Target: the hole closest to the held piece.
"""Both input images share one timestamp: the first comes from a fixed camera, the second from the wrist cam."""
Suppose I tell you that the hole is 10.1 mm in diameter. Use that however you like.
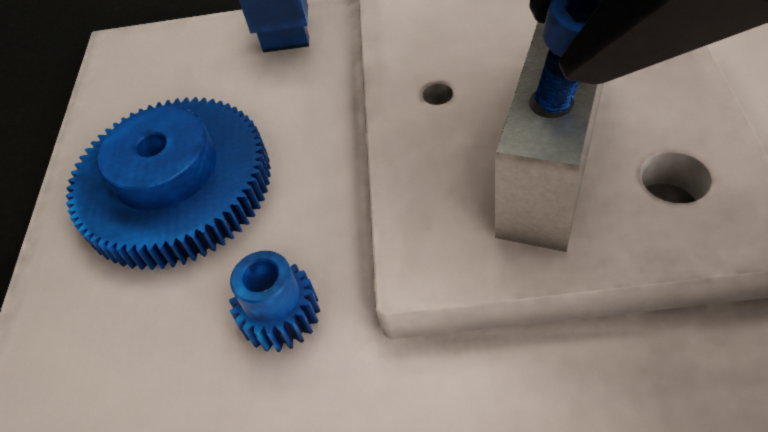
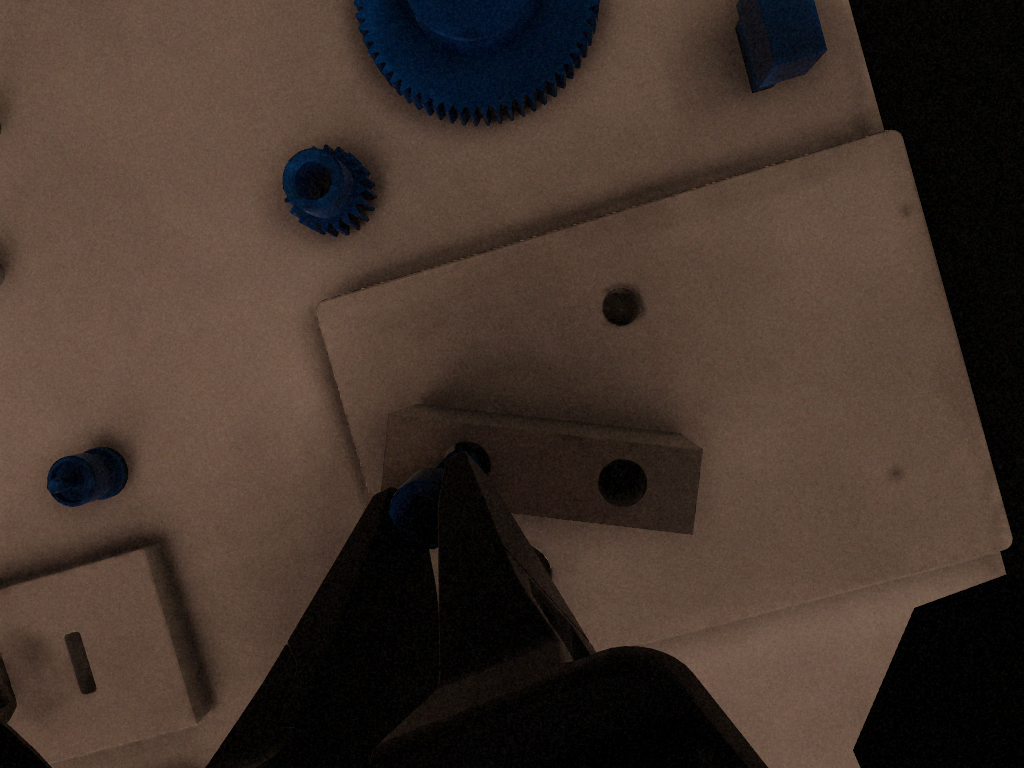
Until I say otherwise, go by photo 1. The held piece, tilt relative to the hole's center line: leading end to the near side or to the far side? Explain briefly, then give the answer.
Leading end at (552, 99)
20 mm back along its center line: (573, 38)
If it were straight, that would be at (559, 27)
The difference has a component of 8.2 px to the near side
At about 3.2 px/mm, that's 8.2 / 3.2 = 2.6 mm
Its rear end leans asin(2.6 / 20) = 7° that way, so its leading end points to the far side
So: Far side

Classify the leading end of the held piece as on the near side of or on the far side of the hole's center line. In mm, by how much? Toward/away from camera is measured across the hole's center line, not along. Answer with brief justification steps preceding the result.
Leading end at (552, 99), hole at (551, 102)
Gap along the axis ≈ 1.4 mm
Pushed straight in, it lands at (552, 104)
Its miss has a component of 1.9 px to the near side
Scale that way ≈ 3.09 px/mm
Offset = 1.9 / 3.09 = 0.6 mm
So: Near side, 0.6 mm

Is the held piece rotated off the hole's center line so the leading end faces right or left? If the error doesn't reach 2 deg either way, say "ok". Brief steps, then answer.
Leading end at (552, 99)
20 mm back along its center line: (573, 38)
If it were straight, that would be at (559, 27)
The difference has a component of 15.1 px right
At about 5.1 px/mm, that's 15.1 / 5.1 = 3.0 mm
Its rear end leans asin(3.0 / 20) = 9° that way, so its leading end points left
So: Left
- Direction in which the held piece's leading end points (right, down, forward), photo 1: [0.01, 0.47, 0.88]
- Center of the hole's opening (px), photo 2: (466, 465)
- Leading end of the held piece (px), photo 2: (463, 467)
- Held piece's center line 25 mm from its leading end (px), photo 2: (428, 509)
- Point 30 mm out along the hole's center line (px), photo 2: (445, 490)
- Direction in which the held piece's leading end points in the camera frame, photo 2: [0.19, -0.19, 0.96]
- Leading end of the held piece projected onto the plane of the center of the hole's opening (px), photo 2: (463, 466)
